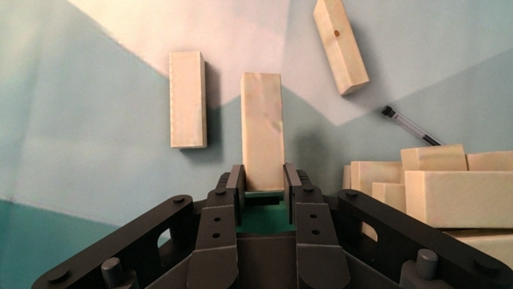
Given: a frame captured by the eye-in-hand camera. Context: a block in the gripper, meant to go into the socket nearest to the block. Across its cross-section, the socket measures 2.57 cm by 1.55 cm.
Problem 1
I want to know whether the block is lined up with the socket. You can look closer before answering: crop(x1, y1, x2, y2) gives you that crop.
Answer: crop(160, 30, 370, 240)
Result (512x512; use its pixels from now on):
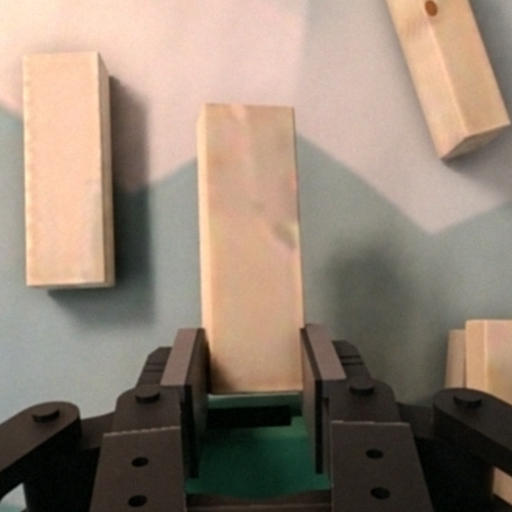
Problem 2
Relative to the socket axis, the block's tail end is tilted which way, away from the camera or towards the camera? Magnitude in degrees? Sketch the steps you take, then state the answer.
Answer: If it were straight, the block would be seen about 72° from end-on
It's seen about 87° from end-on
Its tail end leans 87 - 72 = 15° away from the camera, so its leading end points towards the camera
So: Away, 15 deg
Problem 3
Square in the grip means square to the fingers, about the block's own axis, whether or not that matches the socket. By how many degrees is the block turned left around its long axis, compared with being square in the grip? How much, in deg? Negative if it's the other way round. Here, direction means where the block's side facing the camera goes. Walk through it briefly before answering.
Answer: Across its leading end, its midline runs from (207, 394) to (301, 390)
Square in the fingers, that would run from (207, 394) to (303, 390)
So it's rolled about 11° right
So: -11
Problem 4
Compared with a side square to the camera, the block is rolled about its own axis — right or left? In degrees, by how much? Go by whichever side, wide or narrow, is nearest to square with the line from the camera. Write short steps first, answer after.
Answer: Across its leading end, its midline runs from (207, 394) to (301, 390)
Square to the camera, that would run from (207, 394) to (303, 390)
So it's rolled about 11° right
So: Right, 11 deg
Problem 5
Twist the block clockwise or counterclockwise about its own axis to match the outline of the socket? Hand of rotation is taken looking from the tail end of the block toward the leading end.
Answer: Clockwise
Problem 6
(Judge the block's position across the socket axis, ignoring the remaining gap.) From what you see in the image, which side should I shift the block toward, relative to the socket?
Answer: The left
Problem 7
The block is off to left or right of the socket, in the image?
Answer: Right
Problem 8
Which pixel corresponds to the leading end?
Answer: (255, 392)
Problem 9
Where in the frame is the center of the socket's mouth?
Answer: (242, 417)
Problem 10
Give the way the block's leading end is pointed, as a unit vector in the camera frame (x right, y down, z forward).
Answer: [0.04, 0.99, -0.13]
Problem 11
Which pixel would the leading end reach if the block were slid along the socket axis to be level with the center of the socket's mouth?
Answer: (256, 415)
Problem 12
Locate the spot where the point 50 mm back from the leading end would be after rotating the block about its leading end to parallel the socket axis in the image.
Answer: (246, 197)
